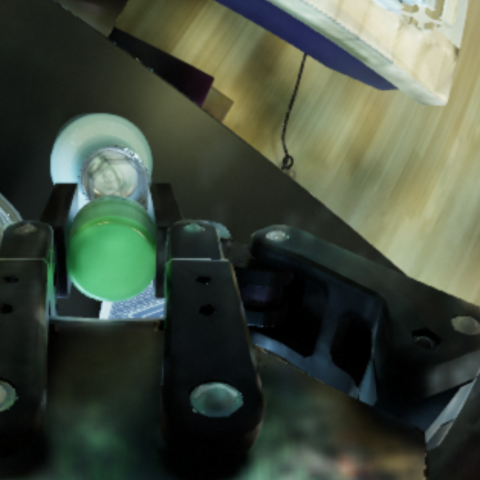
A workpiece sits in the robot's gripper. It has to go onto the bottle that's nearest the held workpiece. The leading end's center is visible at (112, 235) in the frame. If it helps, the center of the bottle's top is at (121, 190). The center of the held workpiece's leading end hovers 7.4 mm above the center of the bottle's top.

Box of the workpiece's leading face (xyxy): [69, 194, 155, 274]
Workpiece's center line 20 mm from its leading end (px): (111, 262)
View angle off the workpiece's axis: 20°
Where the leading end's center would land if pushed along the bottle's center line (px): (110, 229)
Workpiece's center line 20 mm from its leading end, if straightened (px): (121, 257)
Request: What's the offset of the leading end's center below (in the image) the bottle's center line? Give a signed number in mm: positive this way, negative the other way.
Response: 12.4
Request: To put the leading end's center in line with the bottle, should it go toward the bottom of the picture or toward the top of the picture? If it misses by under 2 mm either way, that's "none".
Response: Up
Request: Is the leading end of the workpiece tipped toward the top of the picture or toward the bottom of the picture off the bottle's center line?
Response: Up
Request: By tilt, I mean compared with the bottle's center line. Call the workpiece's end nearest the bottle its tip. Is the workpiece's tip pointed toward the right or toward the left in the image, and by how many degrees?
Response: Toward the right, 7°
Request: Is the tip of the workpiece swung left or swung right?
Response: It's swung right.
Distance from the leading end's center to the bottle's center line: 12.9 mm
